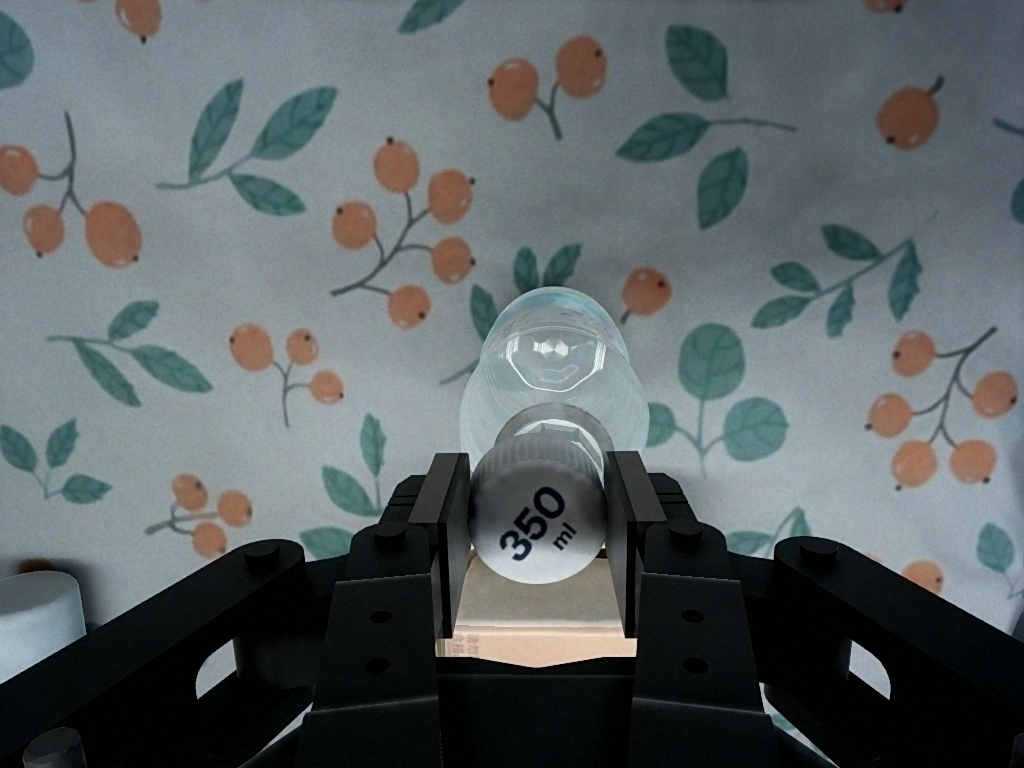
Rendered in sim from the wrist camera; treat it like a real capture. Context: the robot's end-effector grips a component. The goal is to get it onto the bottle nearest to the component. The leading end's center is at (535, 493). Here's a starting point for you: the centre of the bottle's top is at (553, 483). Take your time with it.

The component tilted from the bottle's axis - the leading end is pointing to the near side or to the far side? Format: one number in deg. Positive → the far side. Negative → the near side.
-4

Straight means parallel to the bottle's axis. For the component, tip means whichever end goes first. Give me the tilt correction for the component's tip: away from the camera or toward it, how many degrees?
Away from the camera, 4°

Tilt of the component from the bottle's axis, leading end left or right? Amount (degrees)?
left, 5°

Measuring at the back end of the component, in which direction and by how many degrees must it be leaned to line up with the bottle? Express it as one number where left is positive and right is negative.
+5°

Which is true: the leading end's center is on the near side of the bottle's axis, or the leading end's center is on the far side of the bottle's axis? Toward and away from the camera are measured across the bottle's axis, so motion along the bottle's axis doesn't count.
near side

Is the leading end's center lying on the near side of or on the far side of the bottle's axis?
near side

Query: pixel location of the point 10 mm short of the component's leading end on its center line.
(537, 515)

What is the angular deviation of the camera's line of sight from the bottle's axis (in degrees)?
22°

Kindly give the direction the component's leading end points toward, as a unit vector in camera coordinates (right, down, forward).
[-0.02, -0.32, 0.95]

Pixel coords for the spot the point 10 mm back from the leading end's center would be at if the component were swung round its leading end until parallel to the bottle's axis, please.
(533, 511)

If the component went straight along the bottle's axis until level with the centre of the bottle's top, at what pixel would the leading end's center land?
(536, 471)
